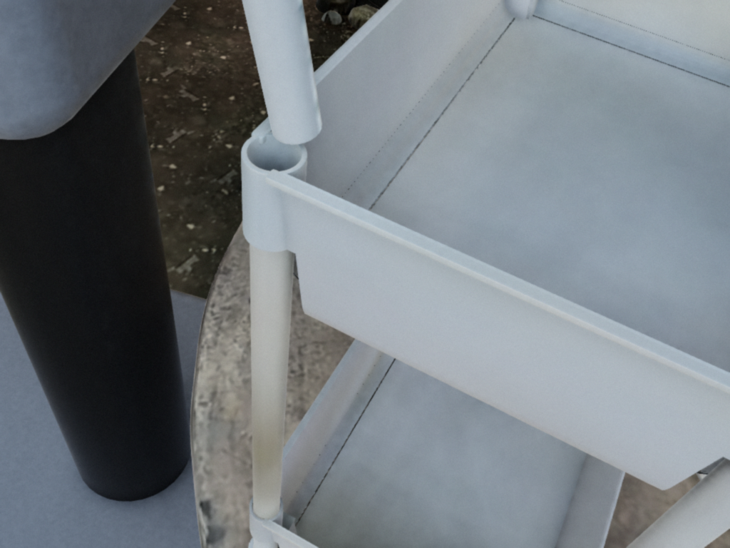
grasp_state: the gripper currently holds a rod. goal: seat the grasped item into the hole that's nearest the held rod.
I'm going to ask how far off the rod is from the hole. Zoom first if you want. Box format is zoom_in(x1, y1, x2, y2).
zoom_in(210, 0, 440, 230)
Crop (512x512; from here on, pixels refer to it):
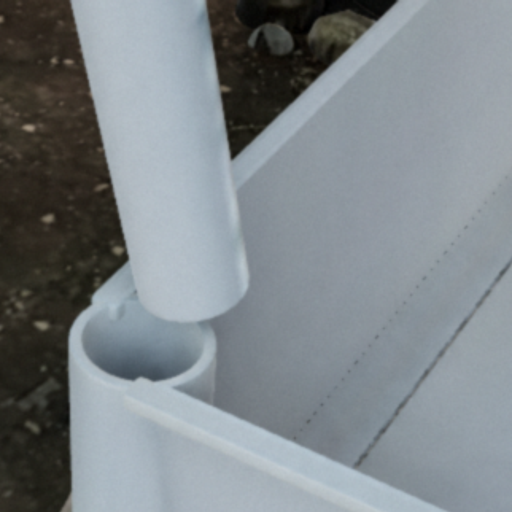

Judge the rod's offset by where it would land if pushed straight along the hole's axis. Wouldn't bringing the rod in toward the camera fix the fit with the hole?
Yes

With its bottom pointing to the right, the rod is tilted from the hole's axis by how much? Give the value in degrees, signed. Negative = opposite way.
11

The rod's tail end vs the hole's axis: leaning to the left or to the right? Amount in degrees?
left, 11 degrees
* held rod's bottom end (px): (193, 286)
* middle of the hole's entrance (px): (143, 339)
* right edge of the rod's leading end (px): (249, 281)
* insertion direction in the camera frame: [-0.11, 0.64, 0.76]
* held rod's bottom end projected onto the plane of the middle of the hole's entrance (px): (192, 303)
